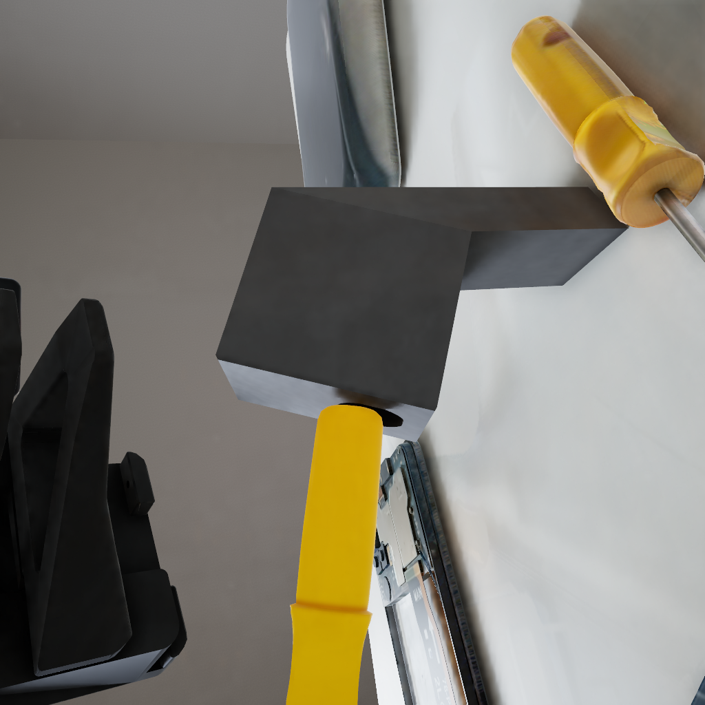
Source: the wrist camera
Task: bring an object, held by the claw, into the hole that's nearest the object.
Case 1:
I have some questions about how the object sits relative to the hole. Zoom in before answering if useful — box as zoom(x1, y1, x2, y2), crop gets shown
zoom(140, 300, 460, 620)
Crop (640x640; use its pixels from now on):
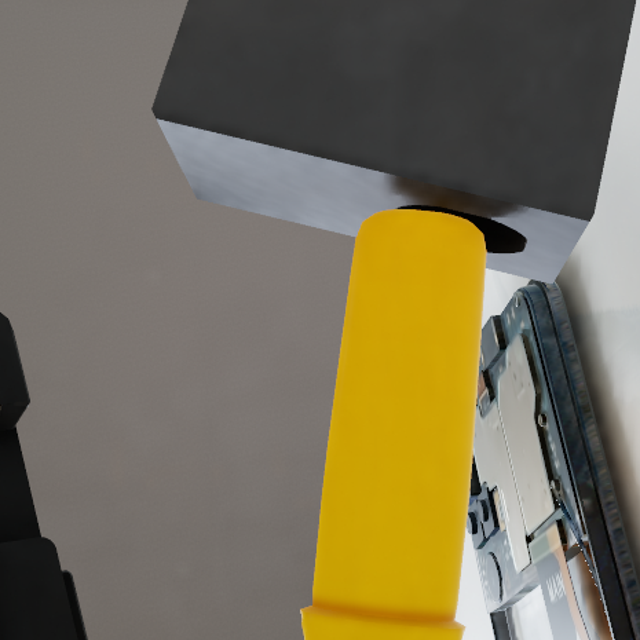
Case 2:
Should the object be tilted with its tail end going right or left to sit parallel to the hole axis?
left
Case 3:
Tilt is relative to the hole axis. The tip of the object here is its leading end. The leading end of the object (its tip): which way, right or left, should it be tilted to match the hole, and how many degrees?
Right, 8°
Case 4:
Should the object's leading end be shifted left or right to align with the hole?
right
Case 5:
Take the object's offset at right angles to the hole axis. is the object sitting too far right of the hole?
no
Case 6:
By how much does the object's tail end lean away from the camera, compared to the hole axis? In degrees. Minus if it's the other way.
1
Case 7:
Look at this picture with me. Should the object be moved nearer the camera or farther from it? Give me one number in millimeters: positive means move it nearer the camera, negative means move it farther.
-7.3 mm
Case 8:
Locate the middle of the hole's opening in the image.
(460, 230)
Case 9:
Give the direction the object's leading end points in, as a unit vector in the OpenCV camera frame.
[0.10, -0.94, 0.32]
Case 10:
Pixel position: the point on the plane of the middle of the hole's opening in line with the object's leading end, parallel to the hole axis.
(428, 199)
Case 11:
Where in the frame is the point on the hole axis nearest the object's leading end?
(455, 249)
